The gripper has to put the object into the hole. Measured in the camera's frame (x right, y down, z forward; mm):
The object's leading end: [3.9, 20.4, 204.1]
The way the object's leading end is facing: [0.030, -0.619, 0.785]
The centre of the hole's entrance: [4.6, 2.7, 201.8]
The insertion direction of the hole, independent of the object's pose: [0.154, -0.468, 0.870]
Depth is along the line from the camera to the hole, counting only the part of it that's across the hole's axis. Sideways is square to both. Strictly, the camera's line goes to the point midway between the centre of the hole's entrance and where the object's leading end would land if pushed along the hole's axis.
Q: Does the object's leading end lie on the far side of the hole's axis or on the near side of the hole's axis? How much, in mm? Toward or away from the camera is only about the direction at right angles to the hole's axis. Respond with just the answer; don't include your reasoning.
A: 16.2 mm to the far side
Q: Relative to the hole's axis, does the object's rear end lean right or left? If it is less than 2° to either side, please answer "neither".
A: Right
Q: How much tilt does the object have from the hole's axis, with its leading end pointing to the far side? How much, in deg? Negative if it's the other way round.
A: -8.4
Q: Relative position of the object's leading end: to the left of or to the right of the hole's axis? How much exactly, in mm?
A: 3.8 mm right
